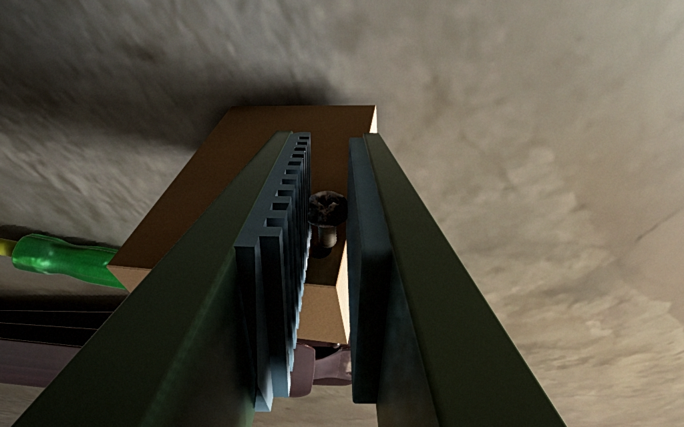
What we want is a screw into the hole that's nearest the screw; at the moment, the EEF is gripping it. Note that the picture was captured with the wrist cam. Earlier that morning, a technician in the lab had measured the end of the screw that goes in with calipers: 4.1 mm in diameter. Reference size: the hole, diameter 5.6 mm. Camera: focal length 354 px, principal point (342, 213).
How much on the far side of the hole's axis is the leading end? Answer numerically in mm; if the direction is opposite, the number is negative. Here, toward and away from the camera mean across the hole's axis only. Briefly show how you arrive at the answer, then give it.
Leading end at (327, 241), hole at (320, 249)
Gap along the axis ≈ 1.8 mm
Pushed straight in, it lands at (328, 246)
Its miss has a component of 1.0 px away from the camera
Scale that way ≈ 3.14 px/mm
Offset = 1.0 / 3.14 = 0.3 mm
Answer: 0.3

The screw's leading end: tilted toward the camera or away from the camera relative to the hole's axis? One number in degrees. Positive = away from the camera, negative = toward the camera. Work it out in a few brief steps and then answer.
Leading end at (327, 241)
10 mm back along its center line: (326, 212)
If it were straight, that would be at (321, 211)
The difference has a component of 1.1 px toward the camera
At about 3.15 px/mm, that's 1.1 / 3.15 = 0.3 mm
Its tail end leans asin(0.3 / 10) = 2° that way, so its leading end points away from the camera
Answer: 2

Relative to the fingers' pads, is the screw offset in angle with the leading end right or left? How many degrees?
1° right
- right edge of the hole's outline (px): (331, 246)
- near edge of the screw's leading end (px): (329, 248)
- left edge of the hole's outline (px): (308, 251)
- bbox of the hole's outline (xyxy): [308, 240, 331, 258]
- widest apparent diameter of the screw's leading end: 18 px
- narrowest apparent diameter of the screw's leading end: 13 px
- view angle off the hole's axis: 41°
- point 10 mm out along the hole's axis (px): (313, 220)
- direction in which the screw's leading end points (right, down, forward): [-0.01, 0.70, 0.71]
